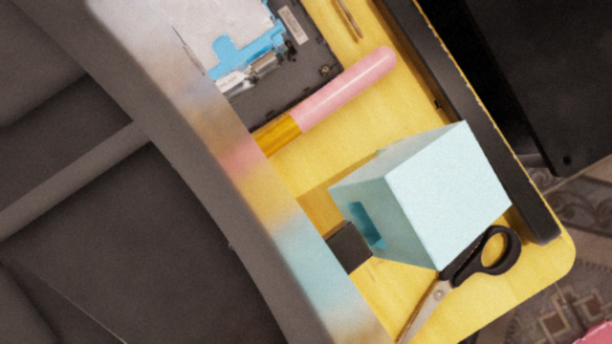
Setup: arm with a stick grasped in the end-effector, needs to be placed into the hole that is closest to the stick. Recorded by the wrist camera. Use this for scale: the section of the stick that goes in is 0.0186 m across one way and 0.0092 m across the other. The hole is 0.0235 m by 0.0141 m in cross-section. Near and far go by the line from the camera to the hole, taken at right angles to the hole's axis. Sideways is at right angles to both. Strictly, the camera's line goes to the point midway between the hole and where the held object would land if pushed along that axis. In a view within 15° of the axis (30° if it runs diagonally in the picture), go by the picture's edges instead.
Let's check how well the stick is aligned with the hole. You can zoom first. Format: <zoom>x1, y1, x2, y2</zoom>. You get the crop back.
<zoom>320, 180, 420, 280</zoom>
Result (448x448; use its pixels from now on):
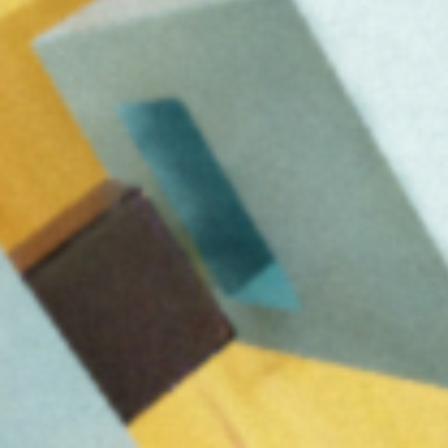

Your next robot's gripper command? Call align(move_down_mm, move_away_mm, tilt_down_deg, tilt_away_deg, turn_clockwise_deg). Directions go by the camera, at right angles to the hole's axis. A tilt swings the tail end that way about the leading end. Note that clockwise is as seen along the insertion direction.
align(-2.0, -4.6, 0, -11, -1)

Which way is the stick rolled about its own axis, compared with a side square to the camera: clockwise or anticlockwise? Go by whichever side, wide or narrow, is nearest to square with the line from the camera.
Clockwise

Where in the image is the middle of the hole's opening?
(205, 203)

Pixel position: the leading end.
(175, 252)

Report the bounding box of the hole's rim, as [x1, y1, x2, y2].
[112, 97, 306, 312]

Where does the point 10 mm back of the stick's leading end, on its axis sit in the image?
(95, 313)

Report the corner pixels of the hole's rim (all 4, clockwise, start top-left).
(112, 104), (180, 97), (306, 312), (227, 299)

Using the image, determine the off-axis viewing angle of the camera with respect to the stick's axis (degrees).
78

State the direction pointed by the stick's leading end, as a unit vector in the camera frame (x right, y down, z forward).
[0.81, -0.56, 0.18]

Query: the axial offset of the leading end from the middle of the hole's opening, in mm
3.8

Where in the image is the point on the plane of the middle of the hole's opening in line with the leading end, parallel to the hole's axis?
(203, 231)

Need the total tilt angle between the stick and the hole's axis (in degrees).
11
